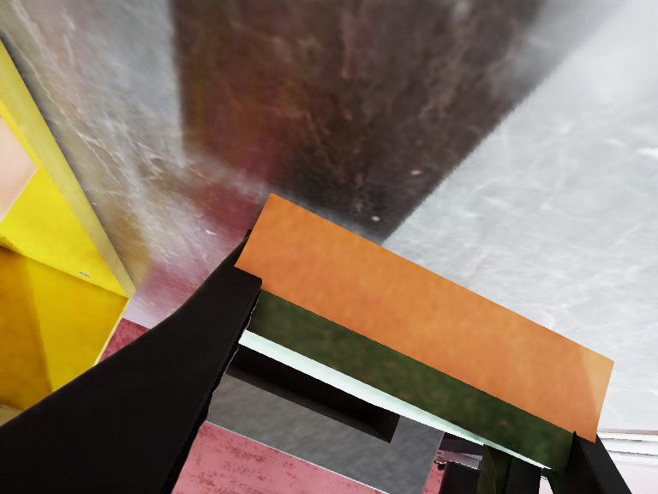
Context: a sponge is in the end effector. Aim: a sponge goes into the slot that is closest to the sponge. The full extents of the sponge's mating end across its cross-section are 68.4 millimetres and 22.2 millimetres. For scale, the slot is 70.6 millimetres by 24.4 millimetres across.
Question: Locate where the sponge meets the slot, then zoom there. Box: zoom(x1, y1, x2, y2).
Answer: zoom(110, 114, 490, 494)
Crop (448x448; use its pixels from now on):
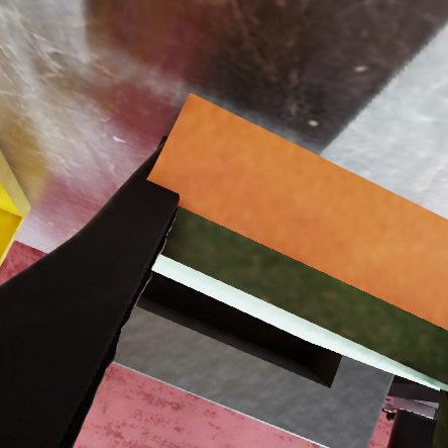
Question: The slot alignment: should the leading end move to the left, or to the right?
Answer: Right
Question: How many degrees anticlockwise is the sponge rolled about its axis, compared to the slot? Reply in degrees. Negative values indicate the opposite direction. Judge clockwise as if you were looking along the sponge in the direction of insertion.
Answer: -1
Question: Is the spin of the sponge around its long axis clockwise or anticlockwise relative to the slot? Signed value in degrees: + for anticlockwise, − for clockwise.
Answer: -1
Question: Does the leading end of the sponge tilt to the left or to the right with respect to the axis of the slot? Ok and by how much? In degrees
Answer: Left, 3°
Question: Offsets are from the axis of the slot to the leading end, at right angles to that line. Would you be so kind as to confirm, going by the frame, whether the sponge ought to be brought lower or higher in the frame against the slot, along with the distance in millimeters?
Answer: Lower, 16.1 mm
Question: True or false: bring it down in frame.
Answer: True
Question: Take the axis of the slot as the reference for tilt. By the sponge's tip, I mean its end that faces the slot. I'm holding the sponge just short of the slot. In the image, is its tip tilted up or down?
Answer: Down
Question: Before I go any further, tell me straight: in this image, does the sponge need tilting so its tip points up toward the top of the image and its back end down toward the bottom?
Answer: Yes
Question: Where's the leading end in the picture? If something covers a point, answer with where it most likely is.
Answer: (228, 266)
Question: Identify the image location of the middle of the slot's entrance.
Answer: (249, 313)
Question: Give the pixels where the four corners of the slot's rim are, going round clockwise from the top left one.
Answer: (166, 237), (356, 319), (330, 388), (135, 307)
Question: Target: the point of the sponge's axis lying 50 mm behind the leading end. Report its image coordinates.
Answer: (265, 266)
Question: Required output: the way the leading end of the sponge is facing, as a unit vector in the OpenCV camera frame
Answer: [-0.23, 0.17, 0.96]
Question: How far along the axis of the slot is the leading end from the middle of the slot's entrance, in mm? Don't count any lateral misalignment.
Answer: Hard to tell when looking along the axis: probably 0 to 20 mm. A look from the side would help.
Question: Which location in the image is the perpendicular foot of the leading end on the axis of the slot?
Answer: (253, 317)
